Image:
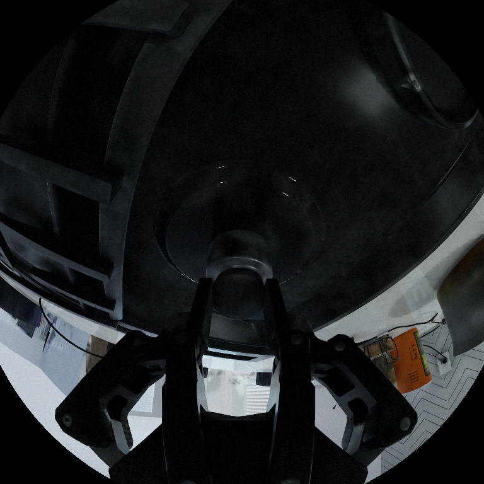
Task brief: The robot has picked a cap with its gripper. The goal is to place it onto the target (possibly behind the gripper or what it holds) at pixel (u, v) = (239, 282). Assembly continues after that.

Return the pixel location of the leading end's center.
[238, 293]

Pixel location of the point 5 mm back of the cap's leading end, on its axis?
[238, 298]

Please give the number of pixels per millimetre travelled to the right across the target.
1.5

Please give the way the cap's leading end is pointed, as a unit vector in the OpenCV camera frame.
[-0.01, -0.30, 0.96]

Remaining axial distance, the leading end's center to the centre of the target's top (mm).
9.1 mm

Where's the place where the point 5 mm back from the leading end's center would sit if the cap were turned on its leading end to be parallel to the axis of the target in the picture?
[238, 300]

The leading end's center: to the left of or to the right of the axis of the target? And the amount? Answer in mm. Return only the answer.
0.3 mm left

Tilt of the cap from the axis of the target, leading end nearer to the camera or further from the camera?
further

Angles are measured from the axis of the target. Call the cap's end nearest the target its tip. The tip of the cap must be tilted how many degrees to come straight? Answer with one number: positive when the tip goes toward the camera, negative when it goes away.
+27°

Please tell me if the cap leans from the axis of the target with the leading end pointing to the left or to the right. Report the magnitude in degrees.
0°

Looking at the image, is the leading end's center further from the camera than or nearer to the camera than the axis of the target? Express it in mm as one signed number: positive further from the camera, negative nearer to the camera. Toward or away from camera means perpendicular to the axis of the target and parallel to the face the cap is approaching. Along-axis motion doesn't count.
-0.3

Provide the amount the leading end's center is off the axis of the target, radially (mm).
0.4
